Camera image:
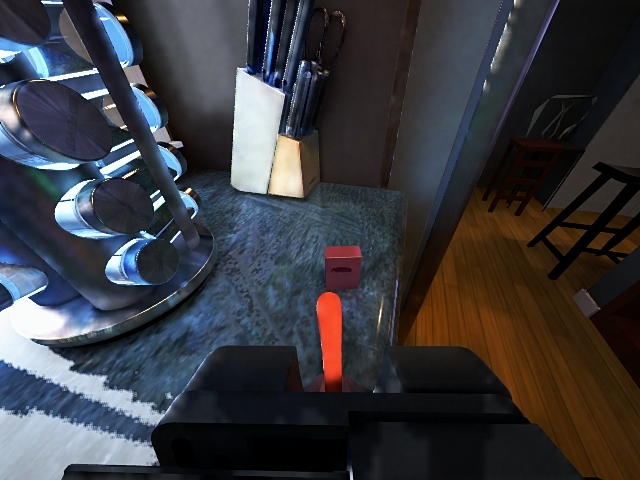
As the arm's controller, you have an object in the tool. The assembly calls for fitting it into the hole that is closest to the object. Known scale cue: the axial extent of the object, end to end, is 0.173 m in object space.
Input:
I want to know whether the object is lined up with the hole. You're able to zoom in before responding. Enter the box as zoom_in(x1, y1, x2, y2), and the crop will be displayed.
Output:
zoom_in(250, 210, 410, 370)
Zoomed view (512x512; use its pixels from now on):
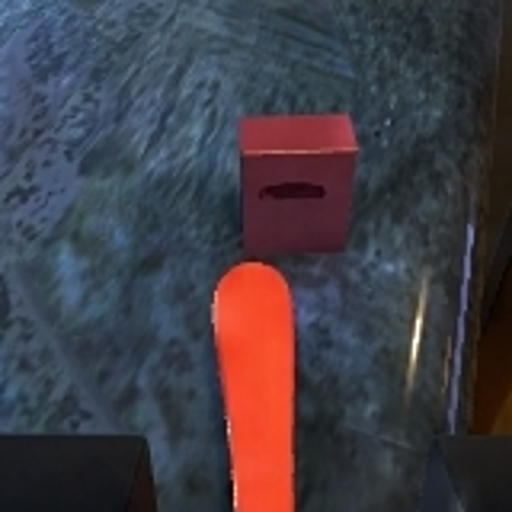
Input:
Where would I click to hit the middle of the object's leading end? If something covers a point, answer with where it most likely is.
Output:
[251, 267]
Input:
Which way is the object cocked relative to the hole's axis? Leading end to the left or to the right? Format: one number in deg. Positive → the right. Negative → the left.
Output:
-0.3
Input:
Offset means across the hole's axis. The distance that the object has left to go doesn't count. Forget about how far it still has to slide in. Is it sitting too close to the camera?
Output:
Yes
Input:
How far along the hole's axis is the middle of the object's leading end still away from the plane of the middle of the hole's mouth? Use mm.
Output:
33.6 mm
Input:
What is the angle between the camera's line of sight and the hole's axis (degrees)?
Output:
46.3
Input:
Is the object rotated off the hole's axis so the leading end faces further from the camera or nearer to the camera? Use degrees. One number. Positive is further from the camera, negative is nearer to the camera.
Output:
-0.5
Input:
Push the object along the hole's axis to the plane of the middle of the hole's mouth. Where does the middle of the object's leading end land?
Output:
[246, 186]
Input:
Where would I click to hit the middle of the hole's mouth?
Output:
[292, 191]
